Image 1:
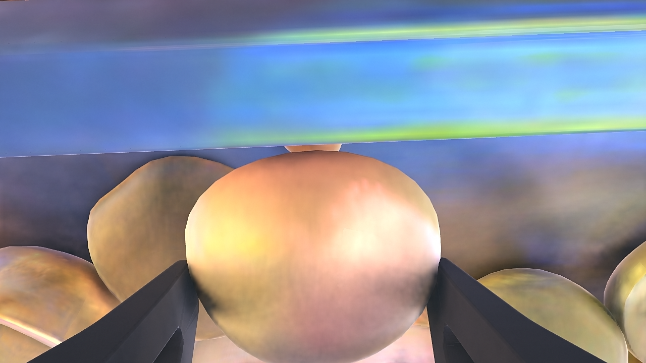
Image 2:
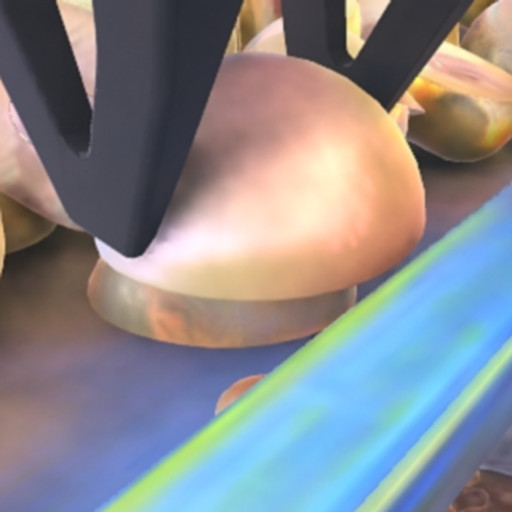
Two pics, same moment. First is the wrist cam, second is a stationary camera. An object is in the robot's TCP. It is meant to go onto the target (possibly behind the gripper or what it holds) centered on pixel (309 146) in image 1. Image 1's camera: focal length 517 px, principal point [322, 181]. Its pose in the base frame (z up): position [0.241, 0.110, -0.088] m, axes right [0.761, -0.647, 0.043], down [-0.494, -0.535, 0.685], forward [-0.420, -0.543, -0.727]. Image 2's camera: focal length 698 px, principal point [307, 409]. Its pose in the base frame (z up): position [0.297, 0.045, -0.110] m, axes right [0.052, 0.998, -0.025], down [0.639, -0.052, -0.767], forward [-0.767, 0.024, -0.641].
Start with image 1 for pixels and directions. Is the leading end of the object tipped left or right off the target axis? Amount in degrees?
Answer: 1° right
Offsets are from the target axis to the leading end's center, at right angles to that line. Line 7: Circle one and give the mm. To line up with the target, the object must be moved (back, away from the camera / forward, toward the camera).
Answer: Back, away from the camera, 1.5 mm
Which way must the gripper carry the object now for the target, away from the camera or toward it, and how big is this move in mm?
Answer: Away from the camera, 1.5 mm.
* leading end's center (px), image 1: [314, 244]
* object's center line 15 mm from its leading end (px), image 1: [315, 302]
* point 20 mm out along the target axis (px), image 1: [311, 197]
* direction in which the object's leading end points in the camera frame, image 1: [-0.03, -0.69, 0.72]
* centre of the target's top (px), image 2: [268, 384]
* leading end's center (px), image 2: [261, 221]
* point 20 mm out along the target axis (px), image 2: [262, 300]
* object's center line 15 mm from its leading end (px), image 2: [255, 132]
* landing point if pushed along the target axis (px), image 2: [273, 387]
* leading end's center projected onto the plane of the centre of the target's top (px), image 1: [310, 141]
